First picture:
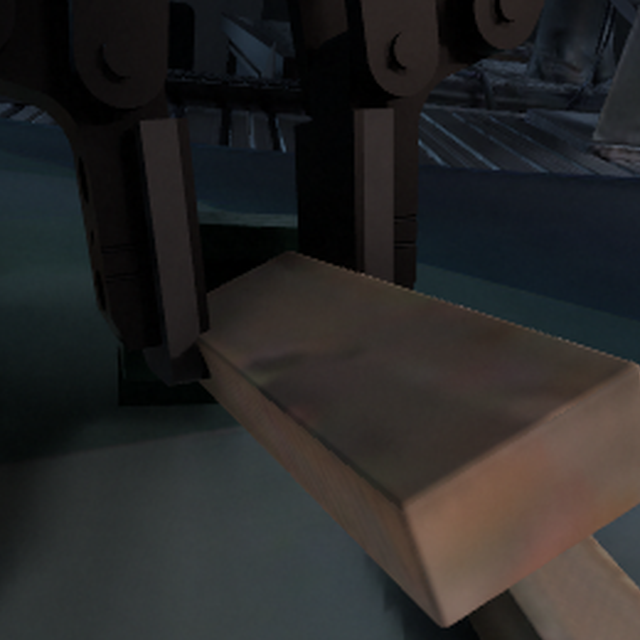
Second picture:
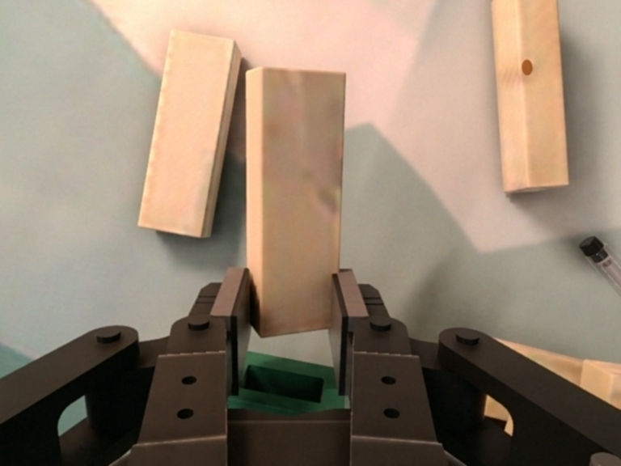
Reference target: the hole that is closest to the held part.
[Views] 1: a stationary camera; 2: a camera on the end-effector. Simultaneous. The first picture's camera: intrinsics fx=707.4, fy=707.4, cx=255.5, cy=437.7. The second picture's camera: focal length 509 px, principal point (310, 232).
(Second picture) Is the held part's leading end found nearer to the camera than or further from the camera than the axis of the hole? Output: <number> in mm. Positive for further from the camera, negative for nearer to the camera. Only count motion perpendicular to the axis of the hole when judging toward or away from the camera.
0

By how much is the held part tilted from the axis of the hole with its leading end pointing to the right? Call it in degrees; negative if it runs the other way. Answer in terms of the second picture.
8

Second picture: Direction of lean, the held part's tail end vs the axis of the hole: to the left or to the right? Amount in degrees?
left, 8°

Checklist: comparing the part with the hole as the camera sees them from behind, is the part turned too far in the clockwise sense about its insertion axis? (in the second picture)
No

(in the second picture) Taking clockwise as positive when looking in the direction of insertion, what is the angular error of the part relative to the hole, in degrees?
-27°

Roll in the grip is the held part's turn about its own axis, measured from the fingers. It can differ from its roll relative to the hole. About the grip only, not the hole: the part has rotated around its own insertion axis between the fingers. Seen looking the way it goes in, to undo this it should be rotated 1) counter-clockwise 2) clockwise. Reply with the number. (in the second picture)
2

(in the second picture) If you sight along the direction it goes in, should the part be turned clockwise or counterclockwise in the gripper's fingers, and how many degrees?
Clockwise, 20 degrees

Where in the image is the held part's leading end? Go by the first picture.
(244, 317)

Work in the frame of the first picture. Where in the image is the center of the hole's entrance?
(222, 297)

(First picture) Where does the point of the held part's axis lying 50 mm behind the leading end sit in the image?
(390, 407)

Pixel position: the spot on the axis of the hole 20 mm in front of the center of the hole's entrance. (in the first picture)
(242, 318)

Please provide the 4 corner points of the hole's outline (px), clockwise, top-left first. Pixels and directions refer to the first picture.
(159, 257), (286, 260), (281, 335), (158, 335)

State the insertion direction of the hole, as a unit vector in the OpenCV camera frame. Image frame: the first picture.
[-0.22, -0.36, 0.91]

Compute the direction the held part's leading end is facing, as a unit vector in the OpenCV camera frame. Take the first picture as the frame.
[-0.35, -0.36, 0.86]

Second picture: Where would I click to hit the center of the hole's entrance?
(283, 382)

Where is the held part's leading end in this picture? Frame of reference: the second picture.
(291, 324)

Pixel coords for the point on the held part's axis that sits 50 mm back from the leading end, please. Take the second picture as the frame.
(294, 162)

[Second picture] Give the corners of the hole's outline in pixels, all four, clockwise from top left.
(248, 364), (324, 378), (321, 403), (238, 387)

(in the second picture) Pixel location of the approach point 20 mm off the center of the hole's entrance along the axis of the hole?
(293, 324)

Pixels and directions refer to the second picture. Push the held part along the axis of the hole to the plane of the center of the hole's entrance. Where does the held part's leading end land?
(282, 383)

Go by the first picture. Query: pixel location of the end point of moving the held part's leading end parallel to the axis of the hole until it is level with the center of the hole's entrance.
(224, 296)

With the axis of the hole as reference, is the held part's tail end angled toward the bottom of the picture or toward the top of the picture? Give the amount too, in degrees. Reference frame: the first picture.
down, 1°

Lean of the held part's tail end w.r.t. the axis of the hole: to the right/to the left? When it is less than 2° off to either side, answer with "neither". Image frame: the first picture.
right

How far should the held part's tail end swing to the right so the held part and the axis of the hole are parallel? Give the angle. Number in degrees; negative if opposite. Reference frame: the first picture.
-8
